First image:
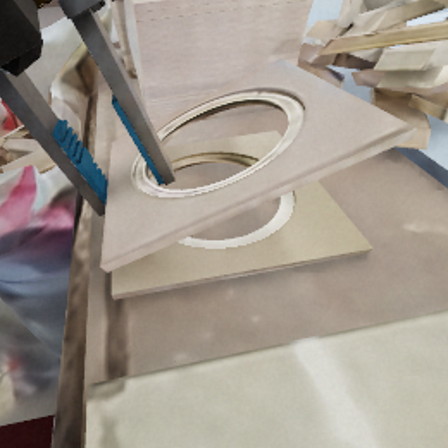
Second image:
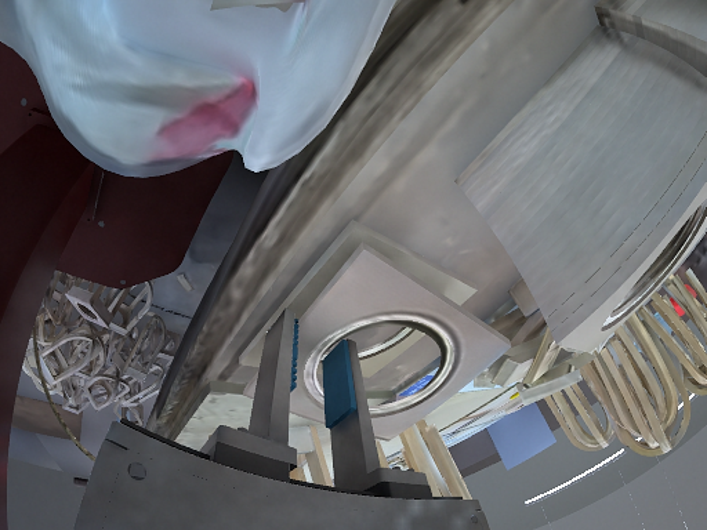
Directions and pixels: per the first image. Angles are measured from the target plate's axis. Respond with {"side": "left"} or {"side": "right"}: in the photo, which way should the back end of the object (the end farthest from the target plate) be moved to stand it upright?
{"side": "right"}
